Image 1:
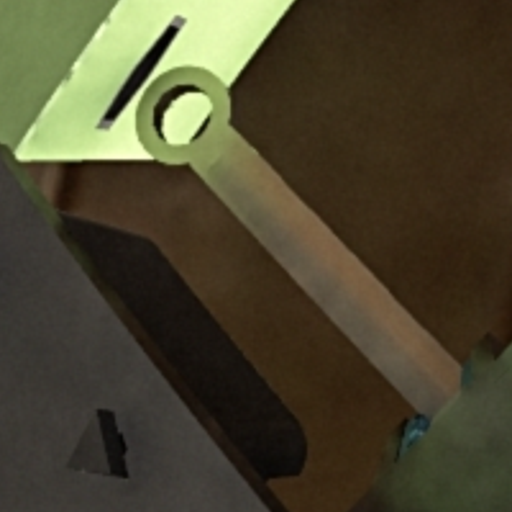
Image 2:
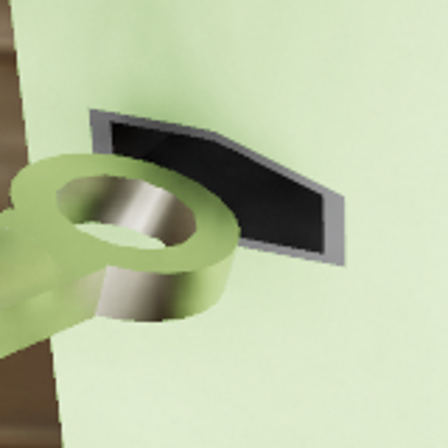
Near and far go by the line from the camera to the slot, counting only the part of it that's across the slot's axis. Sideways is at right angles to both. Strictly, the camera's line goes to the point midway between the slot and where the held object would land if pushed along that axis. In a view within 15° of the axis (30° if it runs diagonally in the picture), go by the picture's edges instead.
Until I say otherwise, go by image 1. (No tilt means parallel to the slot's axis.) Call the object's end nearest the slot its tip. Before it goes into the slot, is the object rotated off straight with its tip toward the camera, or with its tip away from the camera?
It's rotated with its tip away from the camera.
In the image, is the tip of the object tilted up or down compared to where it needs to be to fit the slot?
up
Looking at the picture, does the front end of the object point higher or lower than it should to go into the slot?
higher
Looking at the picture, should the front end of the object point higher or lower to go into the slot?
lower
